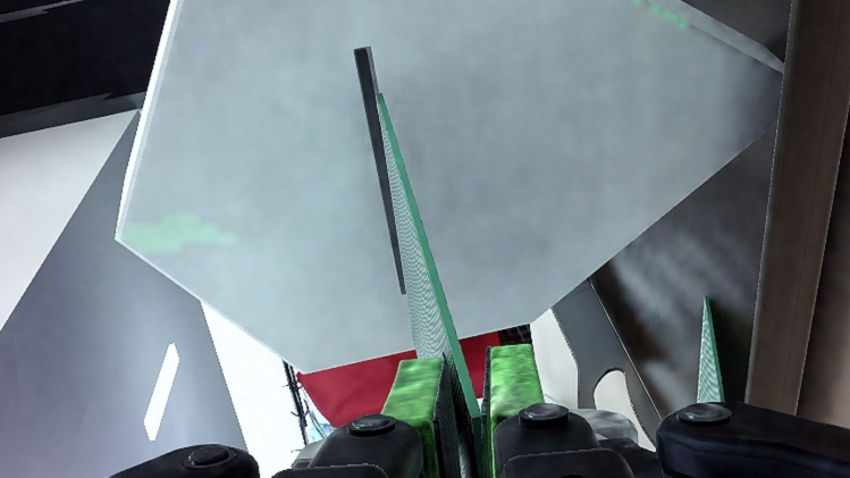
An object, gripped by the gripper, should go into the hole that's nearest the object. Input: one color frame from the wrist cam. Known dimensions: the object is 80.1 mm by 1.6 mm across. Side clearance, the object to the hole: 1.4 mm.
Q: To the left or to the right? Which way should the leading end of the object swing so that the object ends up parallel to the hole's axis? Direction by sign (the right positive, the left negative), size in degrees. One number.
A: -0.2

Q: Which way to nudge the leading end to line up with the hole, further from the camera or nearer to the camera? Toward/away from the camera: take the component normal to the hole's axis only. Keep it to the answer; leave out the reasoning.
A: Nearer

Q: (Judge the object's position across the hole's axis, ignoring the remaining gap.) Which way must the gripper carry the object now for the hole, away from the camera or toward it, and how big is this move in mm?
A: Toward the camera, 9 mm.

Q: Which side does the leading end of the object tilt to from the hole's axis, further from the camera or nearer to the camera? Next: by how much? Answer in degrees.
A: 5.2° further

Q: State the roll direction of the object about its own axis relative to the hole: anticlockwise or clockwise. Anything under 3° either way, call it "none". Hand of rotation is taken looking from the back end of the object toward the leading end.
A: none

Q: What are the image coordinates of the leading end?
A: (398, 225)

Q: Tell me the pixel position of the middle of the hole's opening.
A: (387, 182)

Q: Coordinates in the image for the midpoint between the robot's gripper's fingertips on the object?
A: (472, 414)

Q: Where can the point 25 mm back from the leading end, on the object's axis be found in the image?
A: (411, 275)

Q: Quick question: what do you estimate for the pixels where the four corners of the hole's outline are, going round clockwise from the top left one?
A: (353, 49), (370, 45), (415, 291), (401, 294)

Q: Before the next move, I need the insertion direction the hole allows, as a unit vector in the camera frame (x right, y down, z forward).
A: [-0.19, -0.58, 0.79]

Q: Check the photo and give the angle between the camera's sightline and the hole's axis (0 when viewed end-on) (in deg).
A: 33.7

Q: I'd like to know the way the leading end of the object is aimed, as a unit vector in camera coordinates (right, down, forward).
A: [-0.17, -0.51, 0.84]

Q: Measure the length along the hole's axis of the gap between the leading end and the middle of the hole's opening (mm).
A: 9

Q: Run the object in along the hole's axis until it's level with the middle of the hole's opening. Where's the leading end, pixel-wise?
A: (393, 208)

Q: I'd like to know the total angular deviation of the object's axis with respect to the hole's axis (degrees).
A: 5.2
